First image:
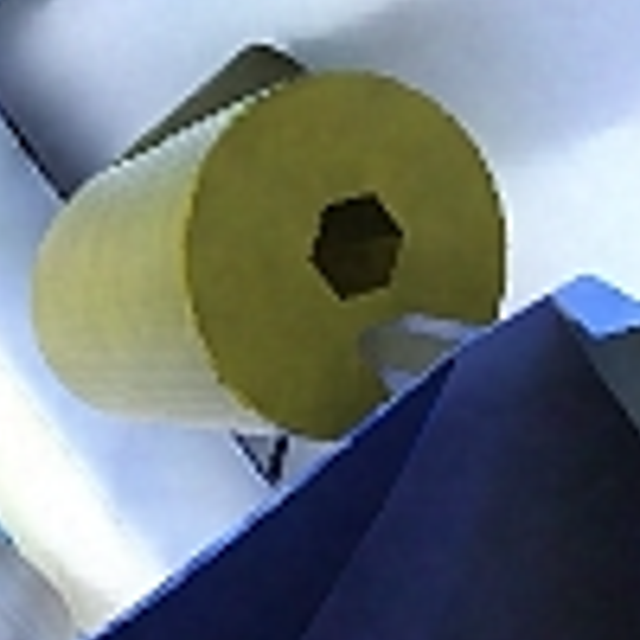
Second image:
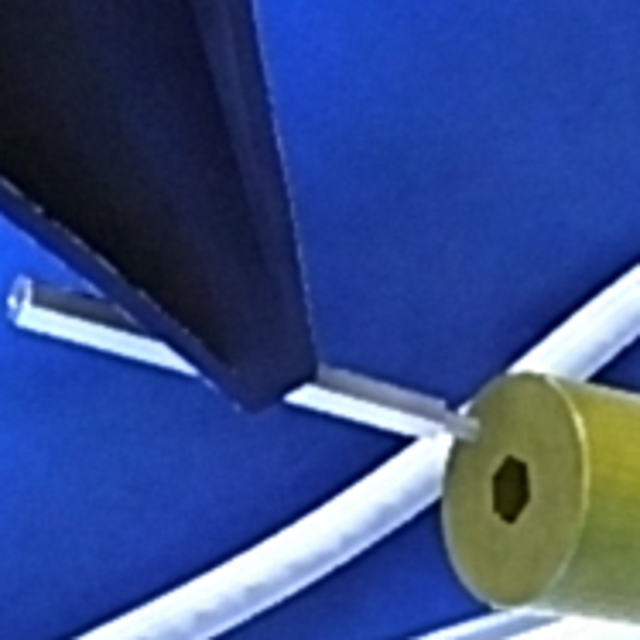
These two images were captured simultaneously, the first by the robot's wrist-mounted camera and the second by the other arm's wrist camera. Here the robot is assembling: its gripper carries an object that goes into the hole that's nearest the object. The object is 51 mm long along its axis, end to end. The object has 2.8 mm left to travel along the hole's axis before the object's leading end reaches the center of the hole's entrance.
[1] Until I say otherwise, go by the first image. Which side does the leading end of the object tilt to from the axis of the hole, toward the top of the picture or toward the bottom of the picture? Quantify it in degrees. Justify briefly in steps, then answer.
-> Leading end at (371, 345)
10 mm back along its center line: (436, 361)
If it were straight, that would be at (431, 343)
The difference has a component of 18.6 px toward the bottom of the picture
At about 15.13 px/mm, that's 18.6 / 15.13 = 1.2 mm
Its rear end leans asin(1.2 / 10) = 7° that way, so its leading end points toward the top of the picture
Final answer: up, 7°

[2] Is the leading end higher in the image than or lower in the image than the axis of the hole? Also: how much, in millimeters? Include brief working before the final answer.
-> Leading end at (371, 345), hole at (357, 245)
Gap along the axis ≈ 2.8 mm
Pushed straight in, it lands at (356, 346)
Its miss has a component of 99.8 px toward the bottom of the picture
Scale that way ≈ 13.13 px/mm
Offset = 99.8 / 13.13 = 7.6 mm
Final answer: lower, 7.6 mm
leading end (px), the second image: (475, 430)
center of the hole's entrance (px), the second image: (510, 489)
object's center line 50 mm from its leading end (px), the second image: (25, 300)
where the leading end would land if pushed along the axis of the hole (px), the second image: (495, 434)

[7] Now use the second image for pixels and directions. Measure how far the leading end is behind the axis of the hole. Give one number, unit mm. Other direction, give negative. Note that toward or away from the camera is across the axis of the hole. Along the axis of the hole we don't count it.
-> 4.5

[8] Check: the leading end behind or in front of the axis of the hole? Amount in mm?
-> behind, 4.5 mm
